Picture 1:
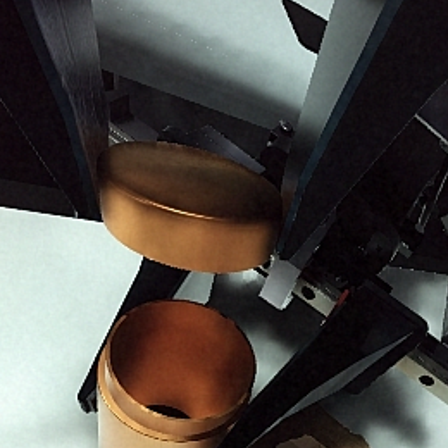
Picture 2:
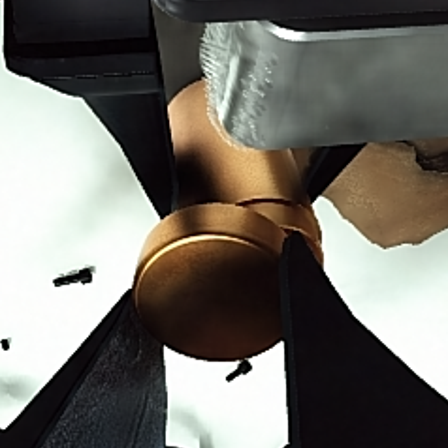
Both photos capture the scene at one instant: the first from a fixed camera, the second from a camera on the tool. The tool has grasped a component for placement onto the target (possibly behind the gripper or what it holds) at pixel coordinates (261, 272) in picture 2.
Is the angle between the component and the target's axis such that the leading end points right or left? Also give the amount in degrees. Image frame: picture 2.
right, 11°
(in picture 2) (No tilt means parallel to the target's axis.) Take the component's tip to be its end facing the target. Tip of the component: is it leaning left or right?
Right.
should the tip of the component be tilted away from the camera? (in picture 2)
no
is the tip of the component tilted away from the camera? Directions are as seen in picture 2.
yes
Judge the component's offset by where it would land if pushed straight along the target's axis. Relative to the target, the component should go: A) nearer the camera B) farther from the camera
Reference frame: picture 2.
B
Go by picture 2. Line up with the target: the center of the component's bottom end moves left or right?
right
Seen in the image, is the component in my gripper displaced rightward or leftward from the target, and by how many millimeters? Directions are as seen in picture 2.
Leftward, 9 mm
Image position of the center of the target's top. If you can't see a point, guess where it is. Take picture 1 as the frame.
[187, 356]
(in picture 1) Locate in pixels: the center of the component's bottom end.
[195, 227]
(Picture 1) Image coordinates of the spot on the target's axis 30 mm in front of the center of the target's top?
[222, 256]
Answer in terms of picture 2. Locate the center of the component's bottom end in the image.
[218, 271]
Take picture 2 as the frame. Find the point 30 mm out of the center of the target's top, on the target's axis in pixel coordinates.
[291, 373]
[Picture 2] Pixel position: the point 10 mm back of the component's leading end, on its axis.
[215, 302]
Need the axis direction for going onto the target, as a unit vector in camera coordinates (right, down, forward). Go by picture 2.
[-0.15, -0.70, 0.70]
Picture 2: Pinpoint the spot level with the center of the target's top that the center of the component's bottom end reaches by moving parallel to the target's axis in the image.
[207, 222]
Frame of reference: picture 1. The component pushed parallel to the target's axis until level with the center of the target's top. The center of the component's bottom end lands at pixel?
[183, 276]
